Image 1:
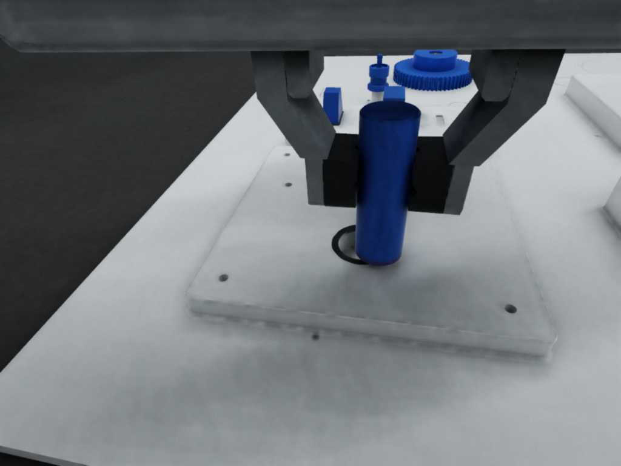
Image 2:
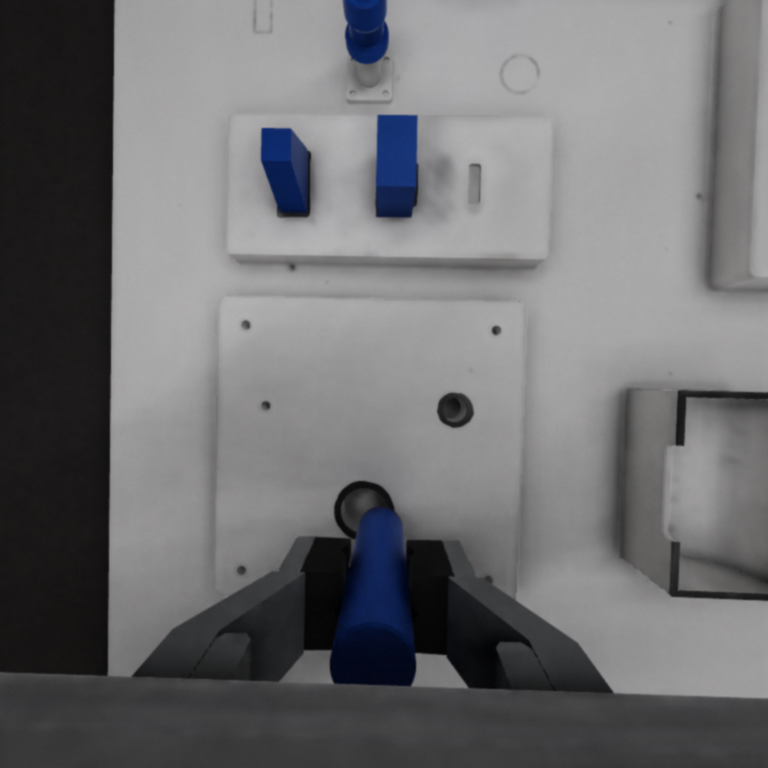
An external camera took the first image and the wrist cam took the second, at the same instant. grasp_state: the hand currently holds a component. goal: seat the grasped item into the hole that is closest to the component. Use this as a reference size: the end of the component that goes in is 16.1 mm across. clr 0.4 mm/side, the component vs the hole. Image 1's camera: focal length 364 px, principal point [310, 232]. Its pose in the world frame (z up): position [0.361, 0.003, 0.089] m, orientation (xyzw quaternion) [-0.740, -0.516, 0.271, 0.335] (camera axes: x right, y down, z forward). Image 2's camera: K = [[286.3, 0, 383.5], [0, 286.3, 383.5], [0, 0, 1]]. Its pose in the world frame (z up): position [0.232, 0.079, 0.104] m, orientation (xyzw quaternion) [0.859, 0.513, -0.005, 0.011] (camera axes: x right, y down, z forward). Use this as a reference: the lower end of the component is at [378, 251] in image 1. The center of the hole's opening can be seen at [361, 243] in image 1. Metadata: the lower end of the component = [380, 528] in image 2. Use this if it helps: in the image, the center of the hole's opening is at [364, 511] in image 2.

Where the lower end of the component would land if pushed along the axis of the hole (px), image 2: [380, 525]
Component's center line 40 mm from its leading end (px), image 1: [387, 144]
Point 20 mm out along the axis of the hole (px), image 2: [358, 542]
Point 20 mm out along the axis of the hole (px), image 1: [363, 197]
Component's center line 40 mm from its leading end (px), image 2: [376, 620]
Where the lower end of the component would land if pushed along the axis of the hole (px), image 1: [377, 254]
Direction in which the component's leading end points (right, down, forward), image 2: [0.01, 0.00, 1.00]
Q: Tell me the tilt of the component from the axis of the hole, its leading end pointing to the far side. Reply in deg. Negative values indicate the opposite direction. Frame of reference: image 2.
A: 1
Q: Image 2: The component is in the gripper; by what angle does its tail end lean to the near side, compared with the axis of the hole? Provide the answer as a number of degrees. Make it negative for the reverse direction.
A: 1
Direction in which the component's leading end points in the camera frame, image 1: [0.05, 0.78, 0.62]
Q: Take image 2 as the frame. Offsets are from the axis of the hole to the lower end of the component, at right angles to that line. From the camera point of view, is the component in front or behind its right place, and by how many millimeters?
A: Behind, 4 mm
